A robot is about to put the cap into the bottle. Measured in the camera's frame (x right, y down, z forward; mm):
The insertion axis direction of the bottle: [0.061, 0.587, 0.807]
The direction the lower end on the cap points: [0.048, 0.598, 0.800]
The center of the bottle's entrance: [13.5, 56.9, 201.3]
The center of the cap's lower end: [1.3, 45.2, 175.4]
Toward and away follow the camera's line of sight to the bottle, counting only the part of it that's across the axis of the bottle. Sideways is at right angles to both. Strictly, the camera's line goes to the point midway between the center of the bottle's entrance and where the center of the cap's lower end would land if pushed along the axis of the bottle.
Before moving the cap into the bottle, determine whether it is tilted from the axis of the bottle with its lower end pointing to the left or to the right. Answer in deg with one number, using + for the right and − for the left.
-0.8
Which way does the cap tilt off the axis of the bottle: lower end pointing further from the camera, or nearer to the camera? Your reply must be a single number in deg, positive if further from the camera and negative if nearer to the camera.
-0.7
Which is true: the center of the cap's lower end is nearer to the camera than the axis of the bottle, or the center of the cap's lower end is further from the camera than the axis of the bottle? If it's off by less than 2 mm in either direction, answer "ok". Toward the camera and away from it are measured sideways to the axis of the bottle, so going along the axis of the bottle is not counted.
nearer
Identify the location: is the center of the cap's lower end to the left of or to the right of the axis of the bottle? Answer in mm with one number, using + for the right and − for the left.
-11
